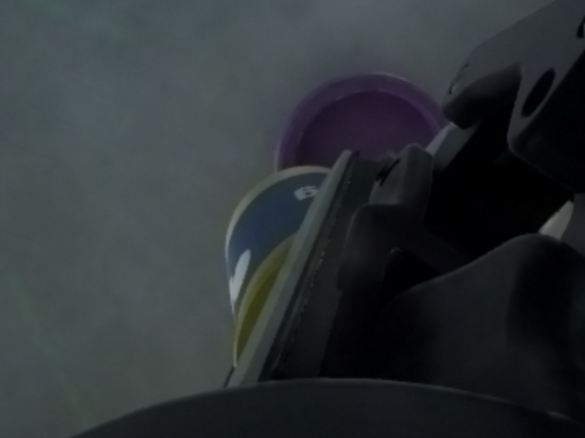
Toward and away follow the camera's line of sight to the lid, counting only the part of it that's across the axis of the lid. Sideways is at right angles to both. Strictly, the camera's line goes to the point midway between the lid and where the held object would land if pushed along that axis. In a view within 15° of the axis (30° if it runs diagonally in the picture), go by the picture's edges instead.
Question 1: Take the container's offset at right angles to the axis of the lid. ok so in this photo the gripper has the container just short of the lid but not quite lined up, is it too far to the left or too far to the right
too far to the left
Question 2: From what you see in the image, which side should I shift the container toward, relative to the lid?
The right
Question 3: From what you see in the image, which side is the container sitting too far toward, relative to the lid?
The left
